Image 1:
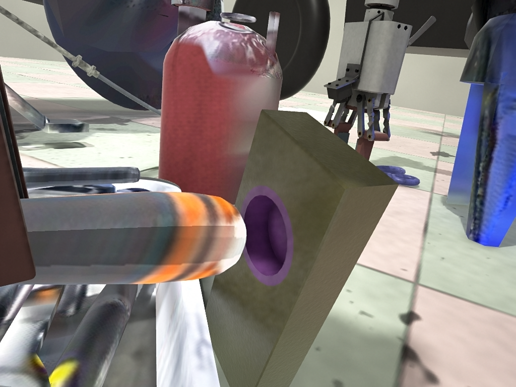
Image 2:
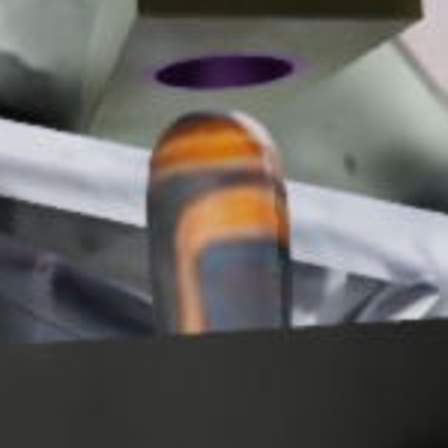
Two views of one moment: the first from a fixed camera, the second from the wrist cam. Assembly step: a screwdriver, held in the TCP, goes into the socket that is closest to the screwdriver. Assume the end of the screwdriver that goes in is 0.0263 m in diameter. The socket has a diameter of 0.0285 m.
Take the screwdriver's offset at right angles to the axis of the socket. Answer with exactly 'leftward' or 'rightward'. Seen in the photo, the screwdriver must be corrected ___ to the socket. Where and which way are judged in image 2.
rightward

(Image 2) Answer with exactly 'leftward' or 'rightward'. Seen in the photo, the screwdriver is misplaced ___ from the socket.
leftward

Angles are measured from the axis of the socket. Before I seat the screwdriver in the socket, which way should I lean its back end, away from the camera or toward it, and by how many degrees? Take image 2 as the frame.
Away from the camera, by 6 degrees.

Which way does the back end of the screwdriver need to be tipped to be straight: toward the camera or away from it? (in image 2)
The back end needs to be tipped away from the camera.
